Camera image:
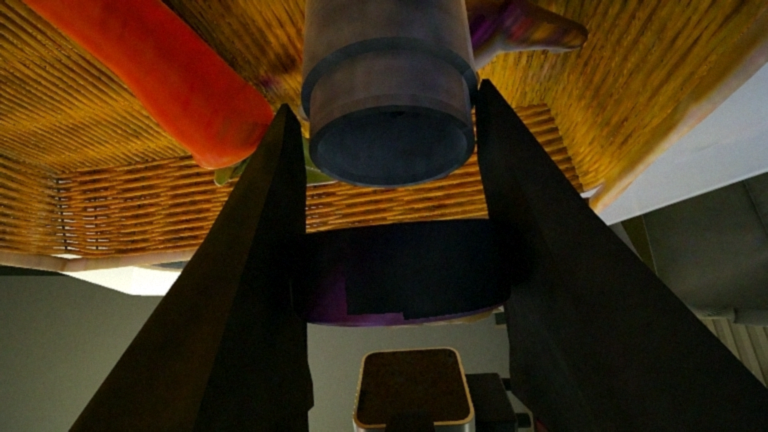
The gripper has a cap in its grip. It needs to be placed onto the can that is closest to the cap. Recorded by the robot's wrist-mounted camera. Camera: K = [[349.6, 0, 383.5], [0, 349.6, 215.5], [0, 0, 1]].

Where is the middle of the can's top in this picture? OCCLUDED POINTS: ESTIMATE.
(391, 155)
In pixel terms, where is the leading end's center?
(394, 231)
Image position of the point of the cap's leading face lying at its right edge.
(498, 222)
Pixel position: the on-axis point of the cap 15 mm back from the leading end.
(399, 295)
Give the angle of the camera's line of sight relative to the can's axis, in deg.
62°
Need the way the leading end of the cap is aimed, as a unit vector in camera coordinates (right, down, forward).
[-0.08, -0.99, 0.10]
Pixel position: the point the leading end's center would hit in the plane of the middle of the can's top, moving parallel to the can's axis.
(391, 162)
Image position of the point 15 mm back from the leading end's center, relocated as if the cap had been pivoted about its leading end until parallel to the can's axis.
(397, 295)
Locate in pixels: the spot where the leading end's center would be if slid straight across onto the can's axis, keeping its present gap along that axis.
(395, 226)
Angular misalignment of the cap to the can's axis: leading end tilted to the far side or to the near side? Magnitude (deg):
near side, 13°
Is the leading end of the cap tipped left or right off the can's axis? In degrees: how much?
left, 2°
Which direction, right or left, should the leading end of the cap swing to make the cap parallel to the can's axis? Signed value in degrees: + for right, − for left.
+2
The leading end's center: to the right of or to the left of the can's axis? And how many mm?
left, 0.3 mm
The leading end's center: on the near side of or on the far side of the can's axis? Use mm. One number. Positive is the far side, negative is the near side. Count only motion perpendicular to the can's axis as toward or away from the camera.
+3.6
